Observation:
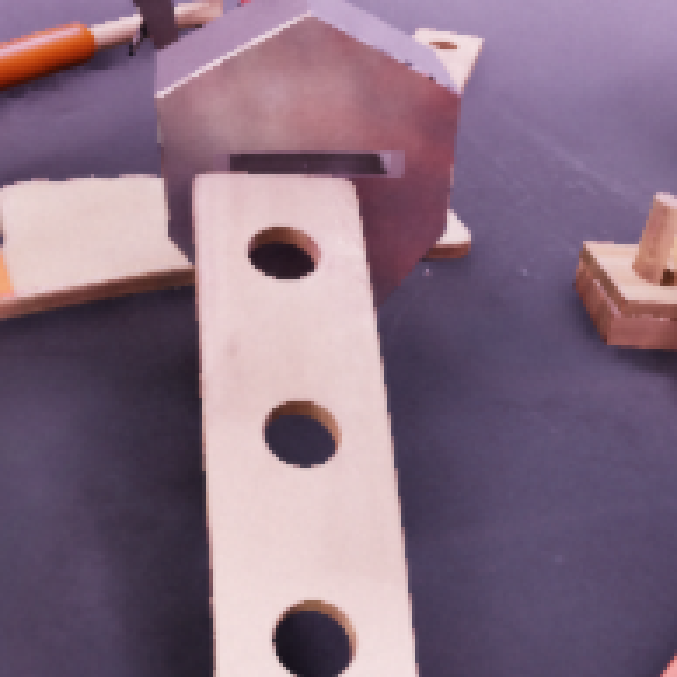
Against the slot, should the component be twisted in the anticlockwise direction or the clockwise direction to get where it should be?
anticlockwise
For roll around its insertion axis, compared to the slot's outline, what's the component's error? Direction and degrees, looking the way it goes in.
Clockwise 5°
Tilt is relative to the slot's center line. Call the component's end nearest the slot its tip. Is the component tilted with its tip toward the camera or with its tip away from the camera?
It's tilted 19° with its tip toward the camera.
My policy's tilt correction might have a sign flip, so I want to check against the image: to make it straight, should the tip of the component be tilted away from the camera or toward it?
The tip should be tilted away from the camera.
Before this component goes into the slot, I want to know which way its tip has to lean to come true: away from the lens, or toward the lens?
Away from the lens
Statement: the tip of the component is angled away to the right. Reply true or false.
true
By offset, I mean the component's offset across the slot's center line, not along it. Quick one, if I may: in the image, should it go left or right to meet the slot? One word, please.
right
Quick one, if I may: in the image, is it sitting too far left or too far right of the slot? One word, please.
left
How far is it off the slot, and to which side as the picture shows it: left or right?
7.4 mm to the left
